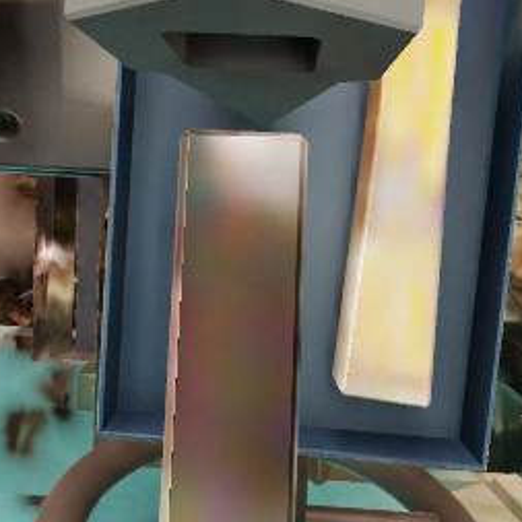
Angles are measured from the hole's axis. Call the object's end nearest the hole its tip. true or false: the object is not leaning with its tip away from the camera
false
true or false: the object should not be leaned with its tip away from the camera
true
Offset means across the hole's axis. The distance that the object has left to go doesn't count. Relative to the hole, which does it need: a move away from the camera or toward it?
toward
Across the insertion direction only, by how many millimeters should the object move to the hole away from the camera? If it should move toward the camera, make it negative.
-9 mm
